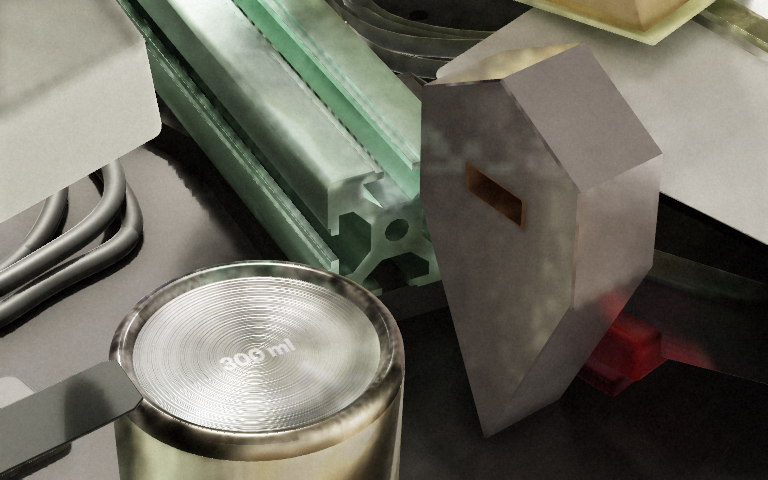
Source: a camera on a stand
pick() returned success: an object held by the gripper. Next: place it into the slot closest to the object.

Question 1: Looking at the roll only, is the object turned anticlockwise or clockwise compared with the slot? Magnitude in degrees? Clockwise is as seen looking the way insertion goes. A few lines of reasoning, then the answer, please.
Across its leading end, its midline runs from (114, 358) to (145, 401)
Matched to the slot, that would run from (114, 365) to (145, 393)
So it's rolled about 23° clockwise
Final answer: 23° clockwise
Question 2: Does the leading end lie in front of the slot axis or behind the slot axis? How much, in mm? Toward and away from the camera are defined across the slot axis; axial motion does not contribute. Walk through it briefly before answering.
Leading end at (130, 379), slot at (494, 195)
Gap along the axis ≈ 101.3 mm
Pushed straight in, it lands at (509, 198)
Its miss has a component of 11.5 px toward the viewer
Scale that way ≈ 2.46 px/mm
Offset = 11.5 / 2.46 = 4.7 mm
Final answer: 4.7 mm in front
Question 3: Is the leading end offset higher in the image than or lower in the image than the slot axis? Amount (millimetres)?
2.1 mm lower
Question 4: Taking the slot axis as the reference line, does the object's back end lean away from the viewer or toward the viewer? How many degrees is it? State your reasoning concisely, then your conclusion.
If it were straight, the object would be seen about 67° from end-on
It's seen about 68° from end-on
Its back end leans 68 - 67 = 1° away from the viewer, so its leading end points toward the viewer
Final answer: 1° away
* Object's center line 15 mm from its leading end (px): (67, 411)
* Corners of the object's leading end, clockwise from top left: (115, 356), (145, 399), (144, 402), (114, 359)
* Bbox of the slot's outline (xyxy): [468, 164, 522, 226]
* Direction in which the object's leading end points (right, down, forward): [0.78, -0.39, 0.49]
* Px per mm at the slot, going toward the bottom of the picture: 4.4
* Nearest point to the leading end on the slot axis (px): (117, 374)
